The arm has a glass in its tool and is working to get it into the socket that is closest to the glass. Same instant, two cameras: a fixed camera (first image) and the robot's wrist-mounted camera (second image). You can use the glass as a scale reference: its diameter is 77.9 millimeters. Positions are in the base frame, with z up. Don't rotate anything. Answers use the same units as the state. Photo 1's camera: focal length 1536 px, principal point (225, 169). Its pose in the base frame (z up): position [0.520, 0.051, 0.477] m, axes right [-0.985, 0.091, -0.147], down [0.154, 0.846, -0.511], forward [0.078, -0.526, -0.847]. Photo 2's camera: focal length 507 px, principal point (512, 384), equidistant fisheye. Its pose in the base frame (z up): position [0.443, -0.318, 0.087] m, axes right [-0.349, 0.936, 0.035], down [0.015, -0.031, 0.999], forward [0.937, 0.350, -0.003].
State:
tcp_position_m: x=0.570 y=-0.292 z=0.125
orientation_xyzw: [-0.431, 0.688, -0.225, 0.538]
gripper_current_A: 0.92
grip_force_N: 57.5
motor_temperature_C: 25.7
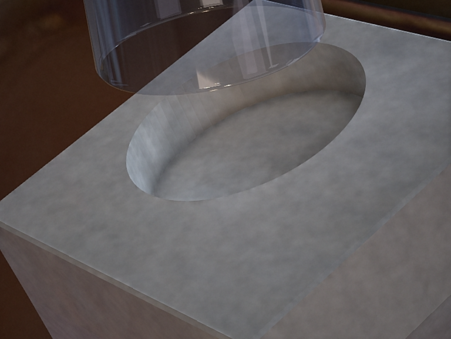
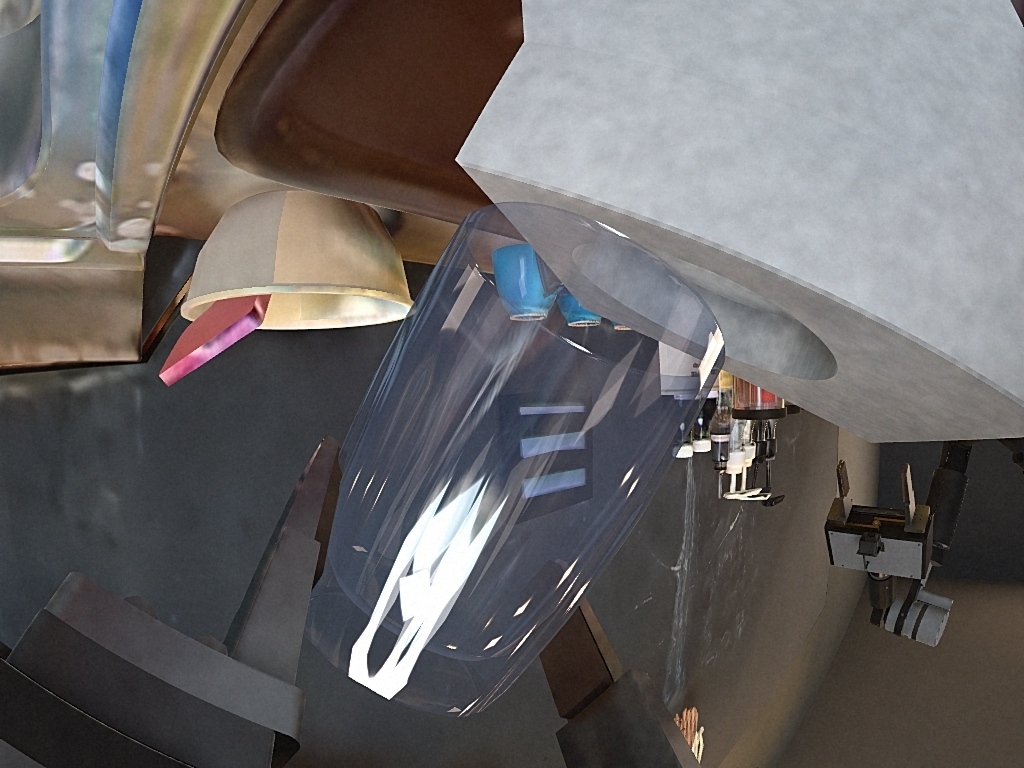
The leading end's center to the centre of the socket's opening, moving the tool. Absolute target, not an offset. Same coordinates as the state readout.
x=0.561 y=-0.260 z=0.129
